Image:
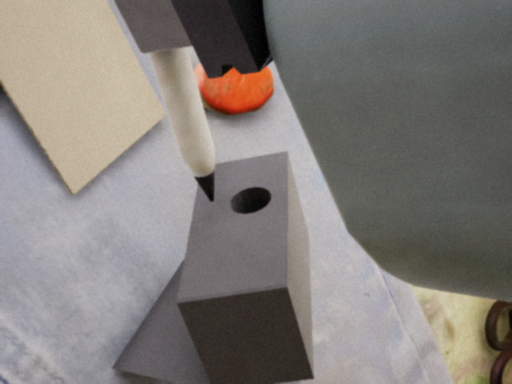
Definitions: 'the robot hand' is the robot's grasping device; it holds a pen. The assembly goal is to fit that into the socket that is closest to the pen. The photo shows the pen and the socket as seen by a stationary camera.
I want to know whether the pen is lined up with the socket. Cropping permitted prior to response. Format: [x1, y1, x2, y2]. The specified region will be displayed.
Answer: [120, 110, 320, 310]
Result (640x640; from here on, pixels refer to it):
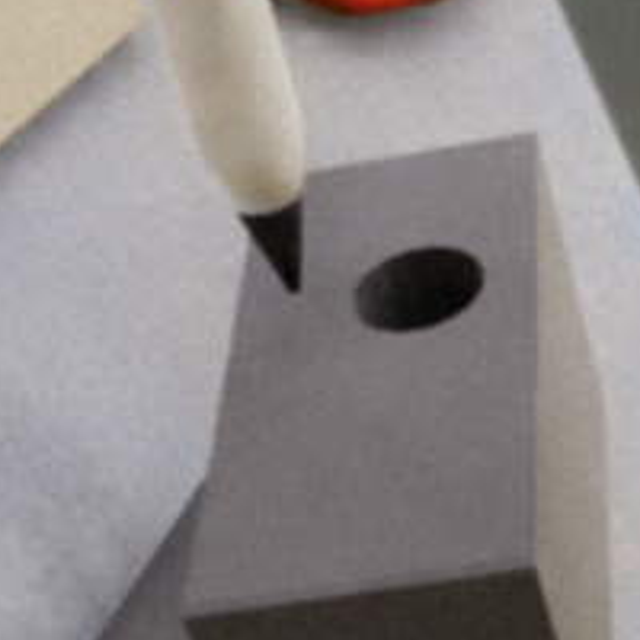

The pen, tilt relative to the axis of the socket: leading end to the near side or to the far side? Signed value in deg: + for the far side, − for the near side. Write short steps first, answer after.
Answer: If it were straight, the pen would be seen about 55° from end-on
It's seen about 53° from end-on
Its rear end leans 55 - 53 = 2° to the near side, so its leading end points to the far side
Answer: +2

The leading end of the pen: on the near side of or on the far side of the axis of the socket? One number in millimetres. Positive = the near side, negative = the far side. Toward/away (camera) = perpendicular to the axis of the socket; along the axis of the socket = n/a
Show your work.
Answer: Leading end at (296, 295), socket at (417, 288)
Gap along the axis ≈ 3.9 mm
Pushed straight in, it lands at (307, 327)
Its miss has a component of 3.3 px to the near side
Scale that way ≈ 6.26 px/mm
Offset = 3.3 / 6.26 = 0.5 mm
Answer: +0.5
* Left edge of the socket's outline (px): (352, 309)
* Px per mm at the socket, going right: 10.8
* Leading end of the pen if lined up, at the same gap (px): (407, 255)
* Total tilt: 3°
